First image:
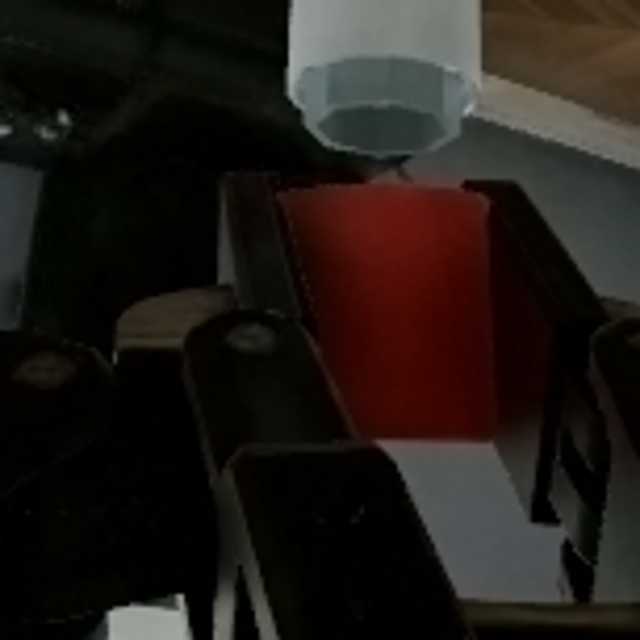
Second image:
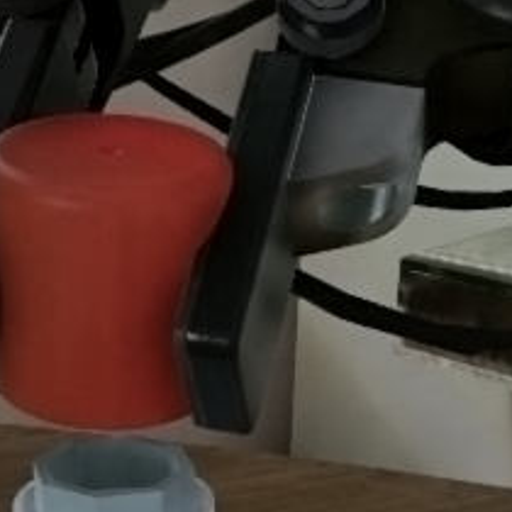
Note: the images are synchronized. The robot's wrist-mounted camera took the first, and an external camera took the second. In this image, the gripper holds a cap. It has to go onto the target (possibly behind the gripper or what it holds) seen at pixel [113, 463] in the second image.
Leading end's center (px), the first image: [374, 203]
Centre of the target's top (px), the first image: [381, 129]
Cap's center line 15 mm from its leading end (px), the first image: [378, 335]
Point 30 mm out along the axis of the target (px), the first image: [375, 377]
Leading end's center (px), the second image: [108, 372]
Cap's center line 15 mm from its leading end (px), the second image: [109, 251]
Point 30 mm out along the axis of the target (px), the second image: [105, 206]
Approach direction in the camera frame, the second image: [-0.02, 0.93, 0.38]
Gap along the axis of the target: 10.4 mm
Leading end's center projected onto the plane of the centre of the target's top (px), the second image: [111, 455]
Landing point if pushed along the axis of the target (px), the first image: [376, 121]
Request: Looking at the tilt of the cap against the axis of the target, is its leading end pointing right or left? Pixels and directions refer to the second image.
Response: Left
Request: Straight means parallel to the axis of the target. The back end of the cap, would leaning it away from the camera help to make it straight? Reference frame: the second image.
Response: Yes
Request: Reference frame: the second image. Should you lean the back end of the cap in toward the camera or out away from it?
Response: away
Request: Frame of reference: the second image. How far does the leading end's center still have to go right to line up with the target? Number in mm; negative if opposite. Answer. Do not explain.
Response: 0.2
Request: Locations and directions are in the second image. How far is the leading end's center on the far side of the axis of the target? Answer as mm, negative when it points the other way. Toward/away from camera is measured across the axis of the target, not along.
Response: 2.4
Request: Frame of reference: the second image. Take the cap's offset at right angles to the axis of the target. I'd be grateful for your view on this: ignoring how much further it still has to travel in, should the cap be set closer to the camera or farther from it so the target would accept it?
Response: closer
